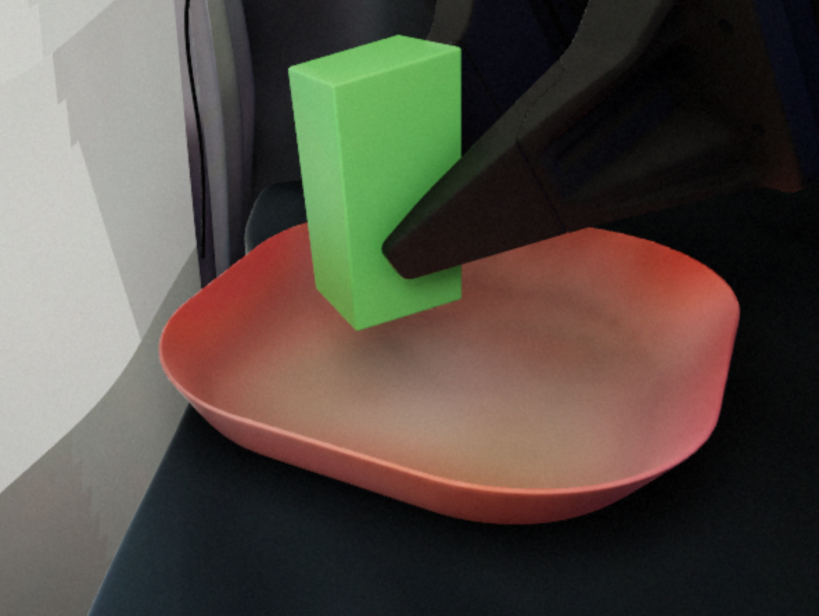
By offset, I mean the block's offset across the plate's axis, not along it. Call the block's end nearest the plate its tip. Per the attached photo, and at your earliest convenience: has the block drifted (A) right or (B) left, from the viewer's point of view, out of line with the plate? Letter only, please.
B

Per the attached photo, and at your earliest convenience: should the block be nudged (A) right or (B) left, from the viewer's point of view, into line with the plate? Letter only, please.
A

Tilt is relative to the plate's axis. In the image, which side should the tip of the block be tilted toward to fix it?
Left

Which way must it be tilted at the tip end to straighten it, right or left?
left

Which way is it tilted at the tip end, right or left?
right

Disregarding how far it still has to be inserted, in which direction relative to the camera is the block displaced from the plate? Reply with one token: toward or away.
toward
